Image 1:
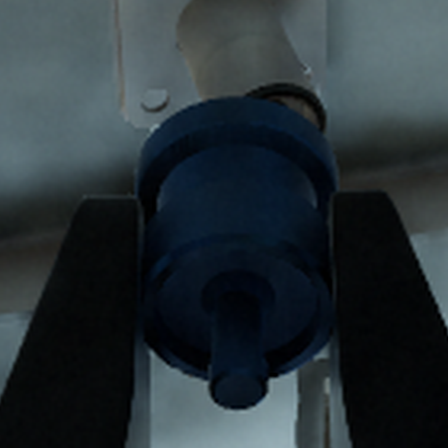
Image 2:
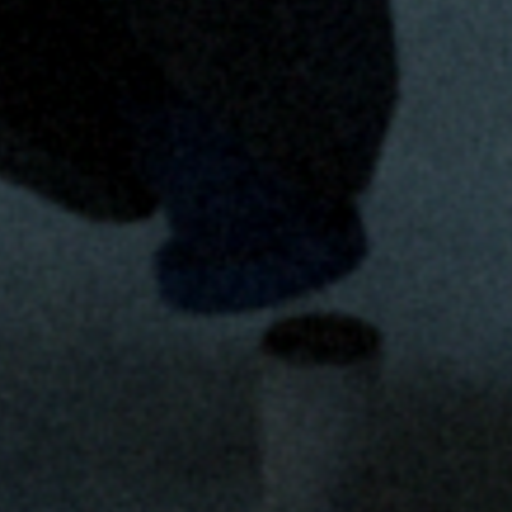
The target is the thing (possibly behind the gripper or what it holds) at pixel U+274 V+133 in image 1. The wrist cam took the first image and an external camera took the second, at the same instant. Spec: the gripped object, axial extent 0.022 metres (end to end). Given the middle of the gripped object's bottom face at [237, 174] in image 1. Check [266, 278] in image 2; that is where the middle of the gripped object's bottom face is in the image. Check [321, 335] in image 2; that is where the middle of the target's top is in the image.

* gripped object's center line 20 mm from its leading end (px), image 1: [238, 366]
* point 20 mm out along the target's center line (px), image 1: [354, 306]
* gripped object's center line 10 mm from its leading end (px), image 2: [231, 141]
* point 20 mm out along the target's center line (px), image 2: [315, 61]
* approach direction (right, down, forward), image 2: [0.01, 0.90, 0.43]
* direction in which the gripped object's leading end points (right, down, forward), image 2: [0.24, 0.92, 0.32]
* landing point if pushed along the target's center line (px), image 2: [267, 328]
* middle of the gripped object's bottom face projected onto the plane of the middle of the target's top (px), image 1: [224, 144]
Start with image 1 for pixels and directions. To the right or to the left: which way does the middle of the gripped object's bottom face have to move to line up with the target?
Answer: right
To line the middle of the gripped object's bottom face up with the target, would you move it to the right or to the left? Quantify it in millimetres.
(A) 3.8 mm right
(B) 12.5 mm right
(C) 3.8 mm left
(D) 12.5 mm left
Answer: A
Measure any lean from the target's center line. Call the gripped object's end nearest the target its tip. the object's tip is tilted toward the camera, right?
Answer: no
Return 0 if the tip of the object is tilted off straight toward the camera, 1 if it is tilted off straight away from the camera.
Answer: 1
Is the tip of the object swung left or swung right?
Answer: It's swung right.
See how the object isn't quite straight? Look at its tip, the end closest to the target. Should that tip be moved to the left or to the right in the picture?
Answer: Left
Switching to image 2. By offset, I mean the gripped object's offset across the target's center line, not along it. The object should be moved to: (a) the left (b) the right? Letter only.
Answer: b
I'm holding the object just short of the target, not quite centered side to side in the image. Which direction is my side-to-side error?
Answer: Leftward.
